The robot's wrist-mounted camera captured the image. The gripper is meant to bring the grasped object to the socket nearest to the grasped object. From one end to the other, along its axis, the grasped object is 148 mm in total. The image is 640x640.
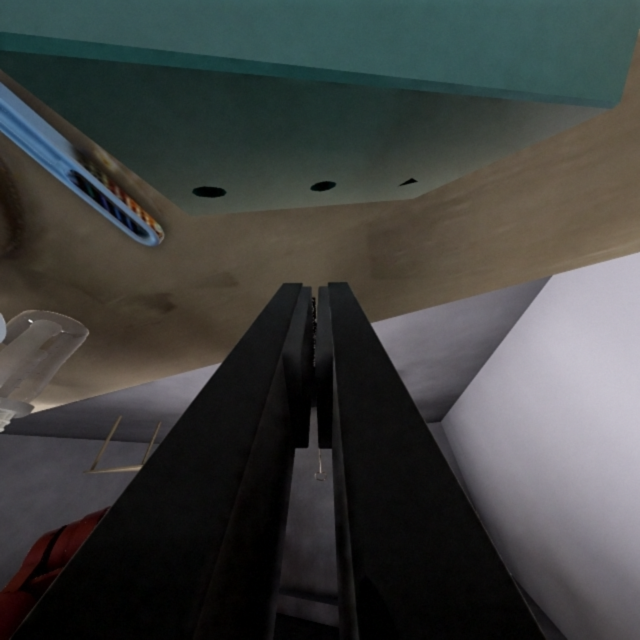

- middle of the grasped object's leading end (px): (313, 297)
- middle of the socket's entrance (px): (323, 186)
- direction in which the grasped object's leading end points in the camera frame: [-0.02, -0.85, -0.53]
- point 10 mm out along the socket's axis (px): (327, 225)
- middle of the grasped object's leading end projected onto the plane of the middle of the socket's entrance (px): (297, 190)
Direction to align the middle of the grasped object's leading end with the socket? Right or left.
right
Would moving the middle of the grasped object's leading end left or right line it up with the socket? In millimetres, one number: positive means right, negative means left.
7.3
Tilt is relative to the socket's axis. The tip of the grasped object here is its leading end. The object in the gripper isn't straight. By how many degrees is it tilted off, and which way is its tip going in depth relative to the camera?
14.0°, tip toward the camera
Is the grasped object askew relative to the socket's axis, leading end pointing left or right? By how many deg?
right, 6.9 degrees
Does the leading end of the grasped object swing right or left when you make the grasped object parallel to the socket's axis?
left
